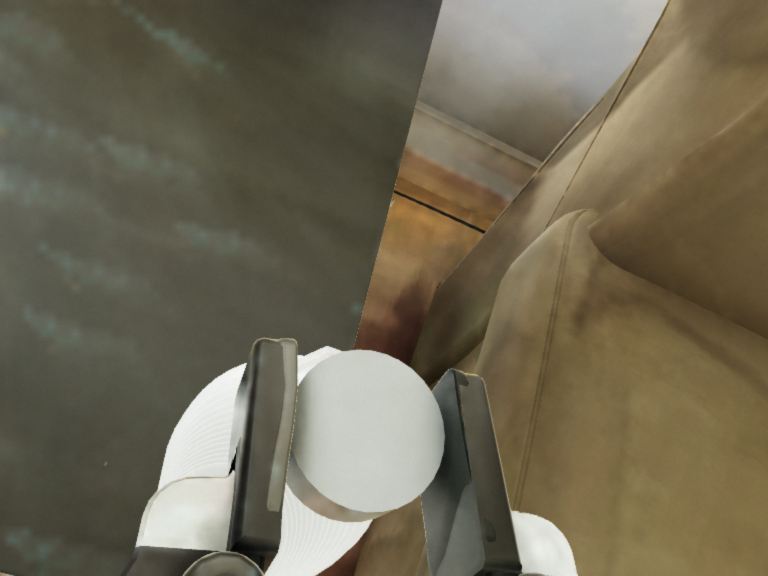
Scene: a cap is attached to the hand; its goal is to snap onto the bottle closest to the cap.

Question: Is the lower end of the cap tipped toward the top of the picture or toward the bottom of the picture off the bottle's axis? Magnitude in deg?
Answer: 1° up
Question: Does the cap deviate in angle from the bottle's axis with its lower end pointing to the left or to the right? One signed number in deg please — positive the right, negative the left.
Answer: 0
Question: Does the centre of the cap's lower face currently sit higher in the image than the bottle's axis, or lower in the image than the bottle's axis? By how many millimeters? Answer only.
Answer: 8.9 mm lower
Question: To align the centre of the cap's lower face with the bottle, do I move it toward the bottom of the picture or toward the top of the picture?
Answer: Up
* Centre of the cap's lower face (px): (350, 442)
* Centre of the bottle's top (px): (334, 401)
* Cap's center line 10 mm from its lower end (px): (366, 429)
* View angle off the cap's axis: 22°
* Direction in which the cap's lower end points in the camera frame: [-0.33, 0.45, 0.83]
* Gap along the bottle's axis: 2.8 mm
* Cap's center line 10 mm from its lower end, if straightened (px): (366, 428)
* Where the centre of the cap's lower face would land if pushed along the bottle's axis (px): (346, 446)
